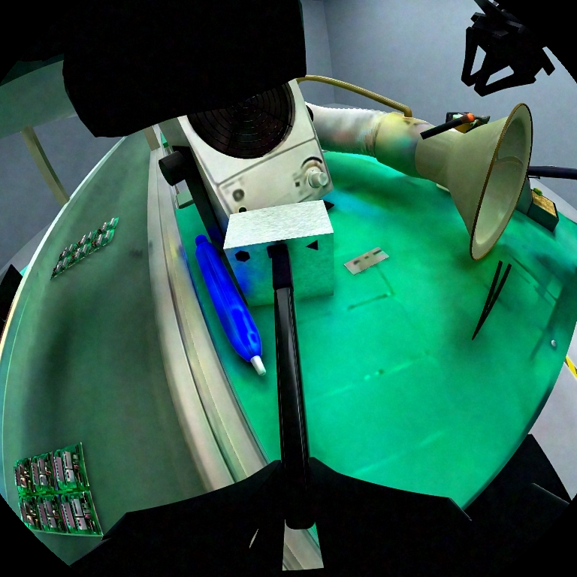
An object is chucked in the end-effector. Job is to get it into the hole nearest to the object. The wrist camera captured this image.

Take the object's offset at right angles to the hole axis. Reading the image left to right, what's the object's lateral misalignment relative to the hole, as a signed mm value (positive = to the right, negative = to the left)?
+2 mm

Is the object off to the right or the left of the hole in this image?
The right

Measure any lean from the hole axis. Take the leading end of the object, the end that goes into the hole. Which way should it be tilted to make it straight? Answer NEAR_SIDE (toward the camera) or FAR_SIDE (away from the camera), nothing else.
NEAR_SIDE

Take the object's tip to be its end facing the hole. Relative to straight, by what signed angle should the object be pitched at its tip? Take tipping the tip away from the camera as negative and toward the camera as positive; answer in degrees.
+3°

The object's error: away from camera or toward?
Away from the camera.

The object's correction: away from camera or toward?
Toward the camera.

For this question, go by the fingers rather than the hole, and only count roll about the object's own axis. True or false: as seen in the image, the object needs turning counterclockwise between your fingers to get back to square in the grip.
False
